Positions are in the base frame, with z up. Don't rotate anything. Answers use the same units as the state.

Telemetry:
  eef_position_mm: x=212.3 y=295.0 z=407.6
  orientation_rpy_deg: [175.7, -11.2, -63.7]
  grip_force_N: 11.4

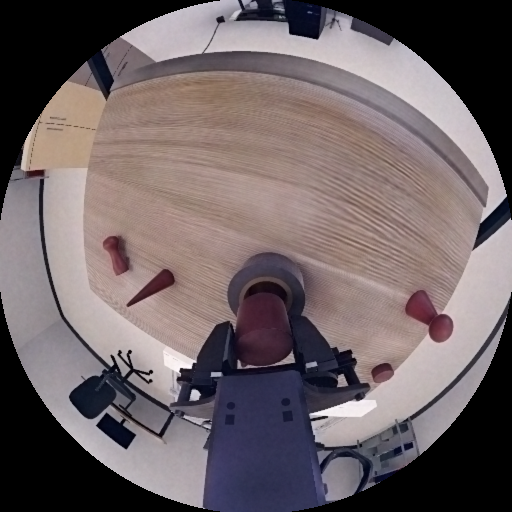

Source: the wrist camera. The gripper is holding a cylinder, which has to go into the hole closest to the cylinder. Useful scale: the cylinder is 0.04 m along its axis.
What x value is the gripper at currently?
212.3

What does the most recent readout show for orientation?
[175.7, -11.2, -63.7]
